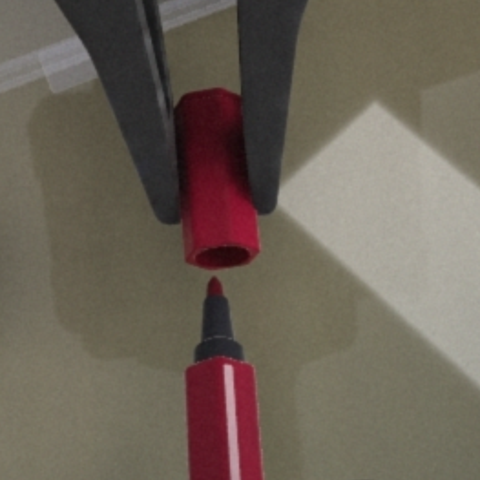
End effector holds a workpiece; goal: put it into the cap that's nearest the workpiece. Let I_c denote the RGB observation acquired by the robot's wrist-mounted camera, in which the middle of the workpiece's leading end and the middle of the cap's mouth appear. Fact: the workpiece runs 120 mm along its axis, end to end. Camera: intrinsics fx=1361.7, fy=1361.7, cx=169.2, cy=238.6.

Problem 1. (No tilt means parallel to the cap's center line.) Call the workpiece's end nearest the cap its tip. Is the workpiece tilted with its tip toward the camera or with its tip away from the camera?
It's tilted 16° with its tip away from the camera.
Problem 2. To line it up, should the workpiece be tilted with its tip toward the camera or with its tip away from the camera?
Tilt it 16° with its tip toward the camera.
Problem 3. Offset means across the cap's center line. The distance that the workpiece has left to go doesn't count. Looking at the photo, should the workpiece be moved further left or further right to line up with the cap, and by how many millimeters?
Further right, 1.5 mm
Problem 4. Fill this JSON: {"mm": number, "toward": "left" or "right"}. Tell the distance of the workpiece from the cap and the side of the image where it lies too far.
{"mm": 1.5, "toward": "left"}
